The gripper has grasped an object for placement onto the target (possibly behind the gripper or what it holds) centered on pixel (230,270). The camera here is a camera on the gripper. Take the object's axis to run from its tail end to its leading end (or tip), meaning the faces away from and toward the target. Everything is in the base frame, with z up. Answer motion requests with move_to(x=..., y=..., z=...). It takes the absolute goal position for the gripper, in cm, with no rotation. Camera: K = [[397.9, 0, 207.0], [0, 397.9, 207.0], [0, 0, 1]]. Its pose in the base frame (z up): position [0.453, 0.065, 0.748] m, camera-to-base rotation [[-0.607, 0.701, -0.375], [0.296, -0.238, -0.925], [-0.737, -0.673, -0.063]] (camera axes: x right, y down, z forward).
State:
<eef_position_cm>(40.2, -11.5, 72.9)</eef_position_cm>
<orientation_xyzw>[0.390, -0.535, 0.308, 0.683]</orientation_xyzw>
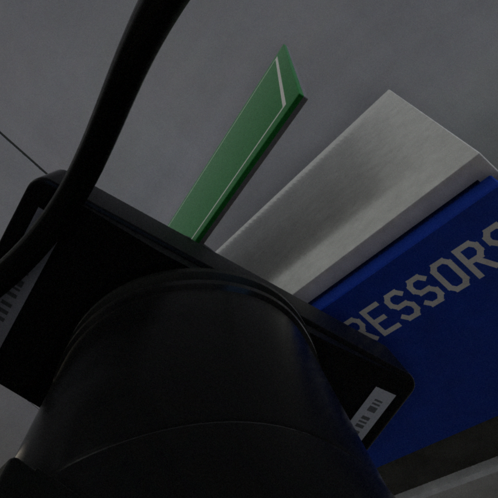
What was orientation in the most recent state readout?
[0.390, -0.535, 0.308, 0.683]
